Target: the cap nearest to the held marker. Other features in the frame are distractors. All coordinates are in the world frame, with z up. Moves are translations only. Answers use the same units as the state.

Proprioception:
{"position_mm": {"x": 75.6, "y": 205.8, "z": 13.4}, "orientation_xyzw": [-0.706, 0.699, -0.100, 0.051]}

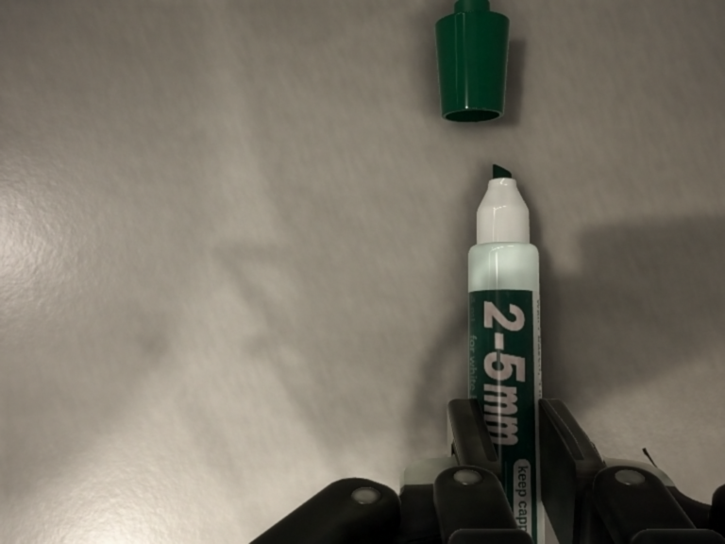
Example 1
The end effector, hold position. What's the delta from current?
{"x": 0.0, "y": 0.0, "z": 0.0}
